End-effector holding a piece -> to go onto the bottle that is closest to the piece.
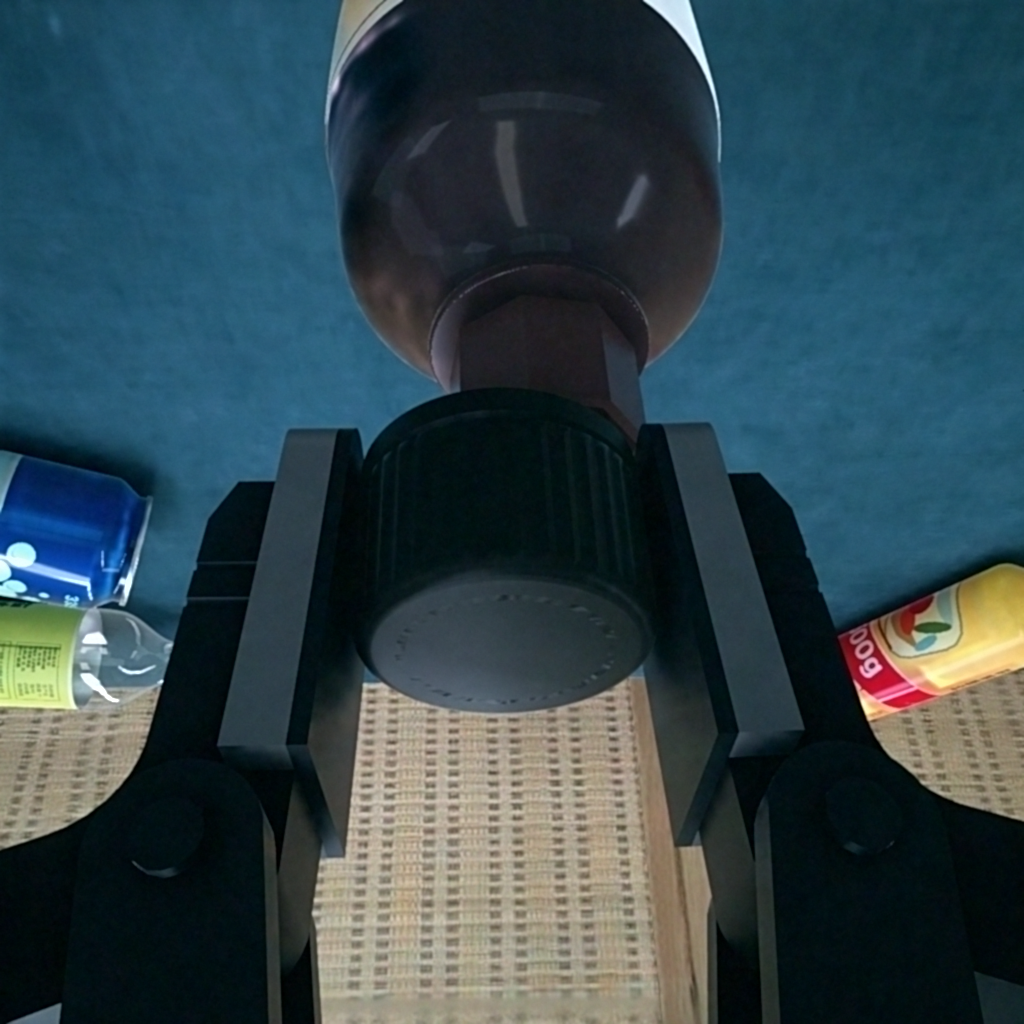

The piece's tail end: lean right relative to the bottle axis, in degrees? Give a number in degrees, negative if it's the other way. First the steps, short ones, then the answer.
Leading end at x=500, y=488
10 mm back along its center line: x=503, y=566
If it were straight, that would be at x=502, y=569
The difference has a component of 1.5 px right
At about 9.91 px/mm, that's 1.5 / 9.91 = 0.2 mm
Its tail end leans asin(0.2 / 10) = 1° that way, so its leading end points left
=> +1
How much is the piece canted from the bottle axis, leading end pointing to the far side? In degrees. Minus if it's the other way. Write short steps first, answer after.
If it were straight, the piece would be seen about 55° from end-on
It's seen about 52° from end-on
Its tail end leans 55 - 52 = 3° to the near side, so its leading end points to the far side
=> +3
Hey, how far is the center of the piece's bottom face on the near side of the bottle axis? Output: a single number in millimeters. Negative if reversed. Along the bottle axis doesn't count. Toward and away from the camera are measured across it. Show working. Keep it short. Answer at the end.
Leading end at x=500, y=488, bottle at x=547, y=459
Gap along the axis ≈ 12.0 mm
Pushed straight on, it lands at x=497, y=403
Its miss has a component of 58.5 px to the near side
Scale that way ≈ 5.25 px/mm
Offset = 58.5 / 5.25 = 11.1 mm
=> +11.1
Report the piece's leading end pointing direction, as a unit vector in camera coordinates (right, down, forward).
[-0.04, -0.80, 0.59]
